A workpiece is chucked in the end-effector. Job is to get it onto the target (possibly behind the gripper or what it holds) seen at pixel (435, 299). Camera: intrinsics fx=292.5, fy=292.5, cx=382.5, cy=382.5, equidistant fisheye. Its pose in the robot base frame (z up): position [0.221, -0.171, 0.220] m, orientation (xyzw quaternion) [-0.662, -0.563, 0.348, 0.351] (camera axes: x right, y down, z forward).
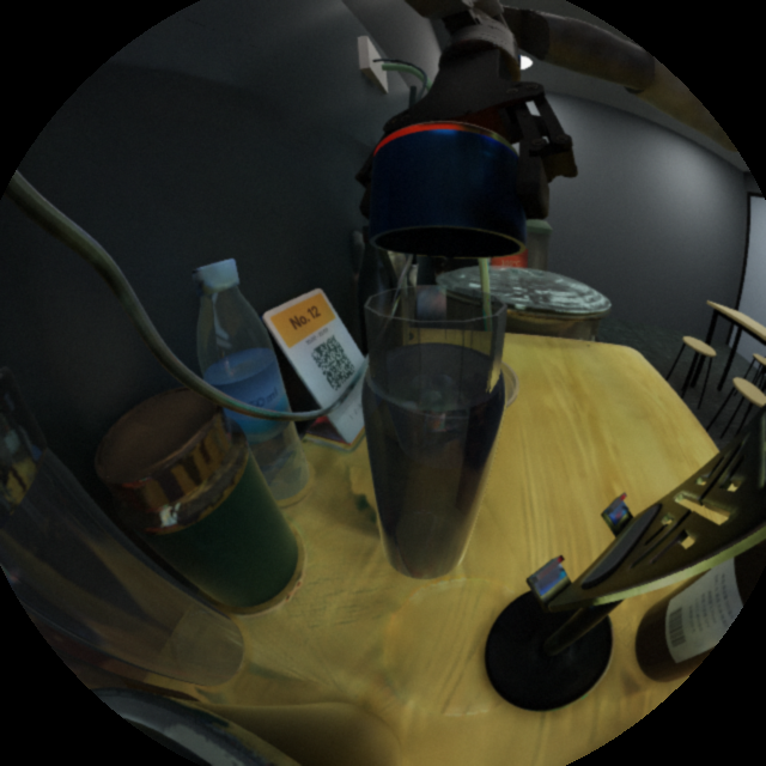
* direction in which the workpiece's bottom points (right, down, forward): [-0.02, 0.96, 0.27]
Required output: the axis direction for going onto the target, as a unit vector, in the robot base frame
[0.00, 0.00, -1.00]
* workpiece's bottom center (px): [447, 245]
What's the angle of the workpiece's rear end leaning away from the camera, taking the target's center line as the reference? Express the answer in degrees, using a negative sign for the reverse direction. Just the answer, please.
16
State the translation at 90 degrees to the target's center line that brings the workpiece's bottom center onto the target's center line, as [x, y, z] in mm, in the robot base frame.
[5.8, -7.2, 0.0]
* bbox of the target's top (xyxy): [365, 285, 506, 322]
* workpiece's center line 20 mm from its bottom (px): [447, 200]
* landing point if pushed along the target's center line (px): [447, 295]
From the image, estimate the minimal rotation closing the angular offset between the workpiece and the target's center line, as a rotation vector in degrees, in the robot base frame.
[7, 14, 0]
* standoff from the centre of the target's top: 21.0 mm
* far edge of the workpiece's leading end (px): [446, 257]
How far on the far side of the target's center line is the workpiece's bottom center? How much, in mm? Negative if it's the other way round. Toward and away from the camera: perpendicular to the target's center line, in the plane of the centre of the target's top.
7.7
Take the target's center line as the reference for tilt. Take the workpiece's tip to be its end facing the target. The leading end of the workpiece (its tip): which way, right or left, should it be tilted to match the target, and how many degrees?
Right, 2°
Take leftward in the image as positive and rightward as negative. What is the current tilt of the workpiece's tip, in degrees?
2°
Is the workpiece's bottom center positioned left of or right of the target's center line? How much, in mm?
5.0 mm right
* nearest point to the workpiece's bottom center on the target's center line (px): [434, 246]
